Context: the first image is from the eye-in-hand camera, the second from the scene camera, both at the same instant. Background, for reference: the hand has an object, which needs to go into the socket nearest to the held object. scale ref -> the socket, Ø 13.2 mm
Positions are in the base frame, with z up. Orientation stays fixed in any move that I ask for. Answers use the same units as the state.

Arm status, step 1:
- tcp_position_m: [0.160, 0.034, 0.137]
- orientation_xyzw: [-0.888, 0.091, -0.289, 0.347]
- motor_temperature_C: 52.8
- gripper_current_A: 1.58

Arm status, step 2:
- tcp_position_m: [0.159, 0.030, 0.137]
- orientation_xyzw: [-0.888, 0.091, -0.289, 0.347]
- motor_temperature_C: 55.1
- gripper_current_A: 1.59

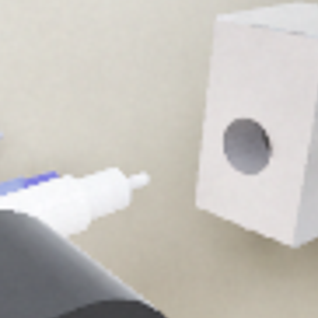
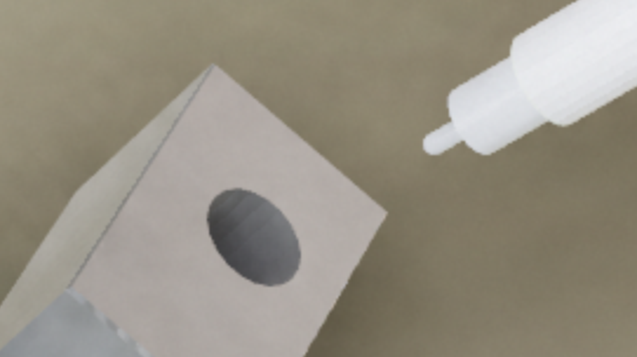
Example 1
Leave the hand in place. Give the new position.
[0.159, 0.030, 0.137]
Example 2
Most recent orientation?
[-0.888, 0.091, -0.289, 0.347]
